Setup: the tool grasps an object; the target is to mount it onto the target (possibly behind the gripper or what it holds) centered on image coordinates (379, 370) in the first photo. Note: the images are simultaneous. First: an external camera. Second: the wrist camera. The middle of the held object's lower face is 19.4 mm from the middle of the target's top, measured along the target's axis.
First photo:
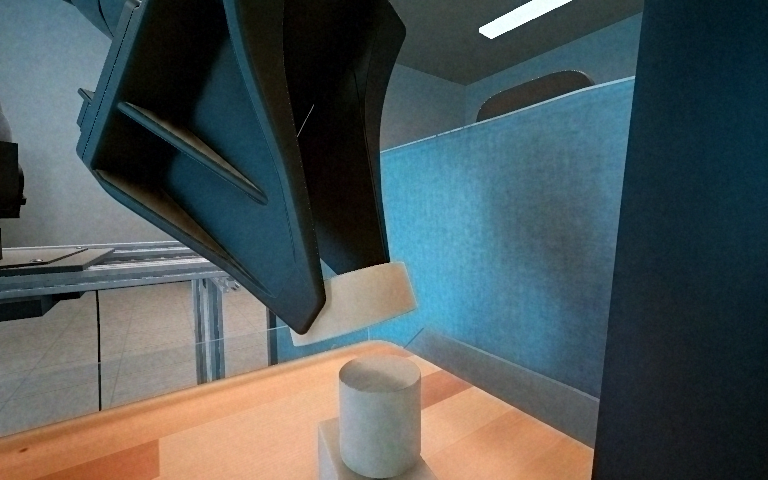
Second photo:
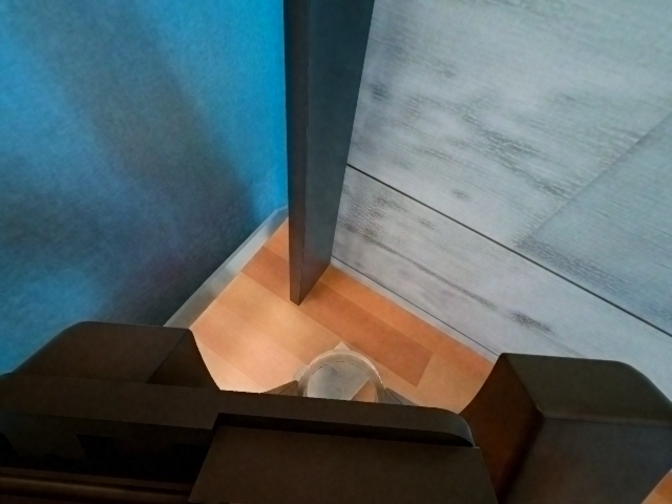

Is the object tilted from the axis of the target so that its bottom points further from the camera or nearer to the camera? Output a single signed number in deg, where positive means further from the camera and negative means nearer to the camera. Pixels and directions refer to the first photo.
-15
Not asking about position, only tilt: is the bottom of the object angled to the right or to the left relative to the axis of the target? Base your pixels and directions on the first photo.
right
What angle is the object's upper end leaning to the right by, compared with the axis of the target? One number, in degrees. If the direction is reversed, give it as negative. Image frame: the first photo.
-16
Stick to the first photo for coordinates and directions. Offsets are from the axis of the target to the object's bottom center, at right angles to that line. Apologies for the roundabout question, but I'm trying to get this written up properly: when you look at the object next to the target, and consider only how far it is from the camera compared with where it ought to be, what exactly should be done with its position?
Move it farther from the camera
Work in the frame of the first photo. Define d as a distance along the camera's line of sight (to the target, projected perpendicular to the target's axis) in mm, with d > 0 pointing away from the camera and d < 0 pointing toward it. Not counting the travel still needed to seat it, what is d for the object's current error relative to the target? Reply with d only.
-9.2
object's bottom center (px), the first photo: x=357, y=325
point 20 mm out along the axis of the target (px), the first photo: x=379, y=314
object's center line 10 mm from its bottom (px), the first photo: x=349, y=295
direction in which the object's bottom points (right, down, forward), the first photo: [0.29, 0.94, -0.17]
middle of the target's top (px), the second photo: x=316, y=389
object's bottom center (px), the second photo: x=340, y=391
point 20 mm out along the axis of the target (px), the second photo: x=317, y=385
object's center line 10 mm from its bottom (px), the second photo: x=340, y=397
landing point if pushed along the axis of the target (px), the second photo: x=337, y=394
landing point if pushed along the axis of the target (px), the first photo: x=358, y=384
